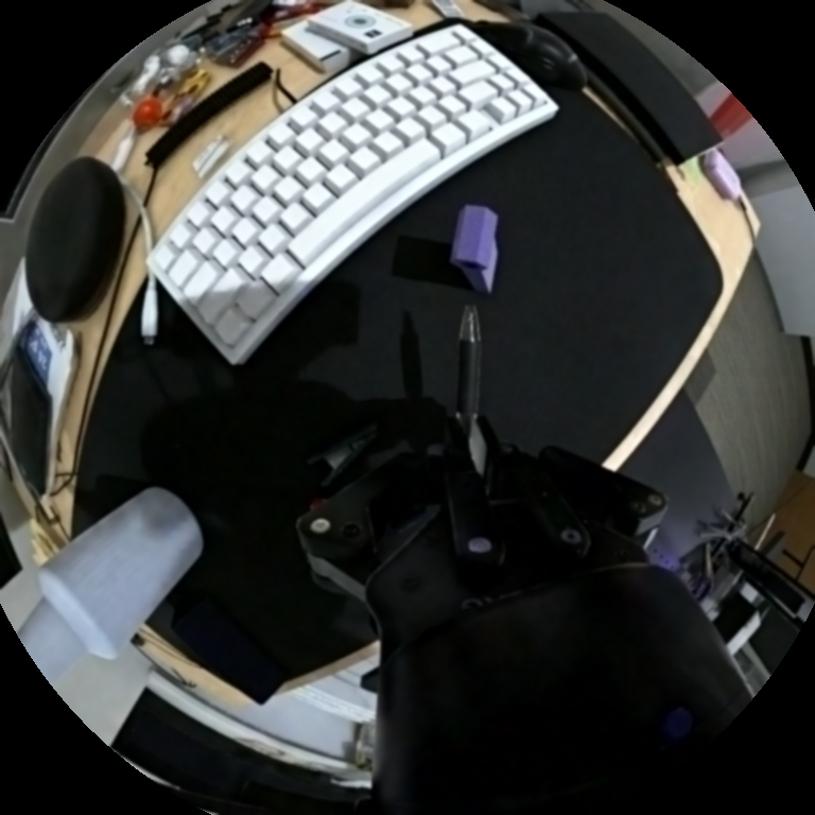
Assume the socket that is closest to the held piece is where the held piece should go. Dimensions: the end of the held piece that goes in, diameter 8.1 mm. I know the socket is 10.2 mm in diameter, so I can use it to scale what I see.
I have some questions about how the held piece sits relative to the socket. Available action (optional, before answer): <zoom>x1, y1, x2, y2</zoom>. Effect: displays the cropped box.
<zoom>400, 230, 560, 390</zoom>
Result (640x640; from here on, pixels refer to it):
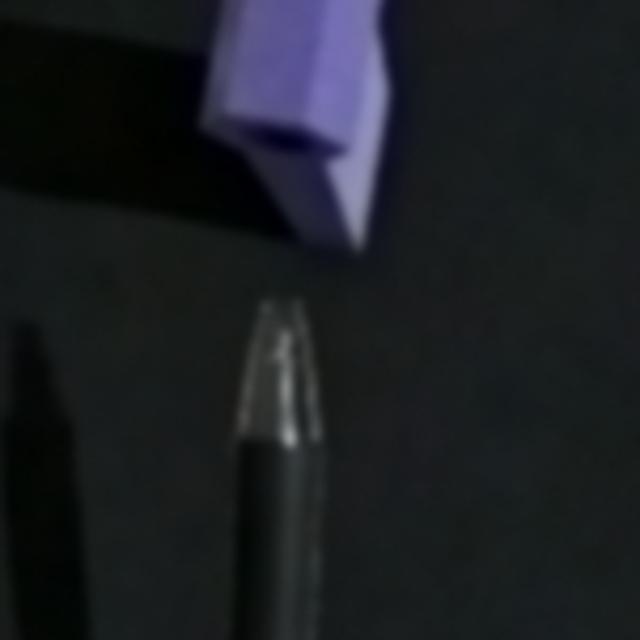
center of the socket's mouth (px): x=275, y=139
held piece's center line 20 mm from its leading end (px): x=278, y=459
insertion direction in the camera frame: [0.19, -0.96, -0.21]
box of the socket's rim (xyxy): [234, 125, 316, 153]
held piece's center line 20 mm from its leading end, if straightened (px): x=249, y=457
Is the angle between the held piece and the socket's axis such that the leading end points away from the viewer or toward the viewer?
toward
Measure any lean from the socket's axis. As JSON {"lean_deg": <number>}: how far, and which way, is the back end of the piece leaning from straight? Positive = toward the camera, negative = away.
{"lean_deg": -10.8}
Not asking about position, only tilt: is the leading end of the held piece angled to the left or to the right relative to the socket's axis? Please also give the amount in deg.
10.6° left
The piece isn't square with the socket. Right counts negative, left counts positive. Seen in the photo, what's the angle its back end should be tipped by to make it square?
10.6°
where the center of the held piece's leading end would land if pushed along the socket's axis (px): x=310, y=146
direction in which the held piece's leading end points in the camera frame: [-0.02, -0.93, -0.36]
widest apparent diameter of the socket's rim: 83 px
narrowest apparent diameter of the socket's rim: 22 px
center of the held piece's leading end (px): x=281, y=298
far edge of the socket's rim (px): x=274, y=150
